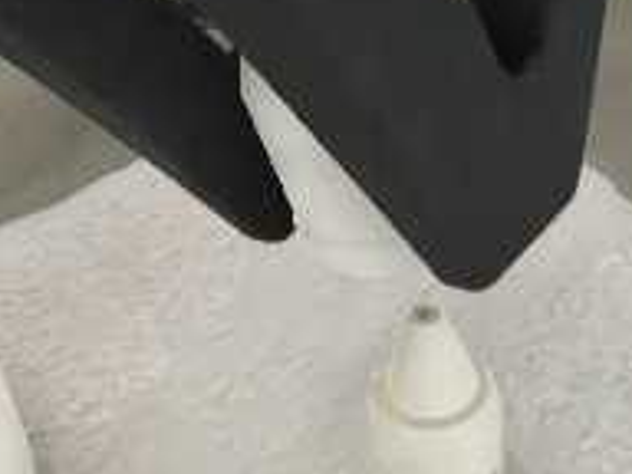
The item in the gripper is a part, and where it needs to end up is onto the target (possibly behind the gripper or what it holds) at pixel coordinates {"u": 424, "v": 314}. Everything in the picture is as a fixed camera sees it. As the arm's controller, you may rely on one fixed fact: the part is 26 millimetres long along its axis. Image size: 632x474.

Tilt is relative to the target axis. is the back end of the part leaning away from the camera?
yes
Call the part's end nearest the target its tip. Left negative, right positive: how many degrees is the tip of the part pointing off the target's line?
12°
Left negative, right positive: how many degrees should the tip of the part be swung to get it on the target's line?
-12°
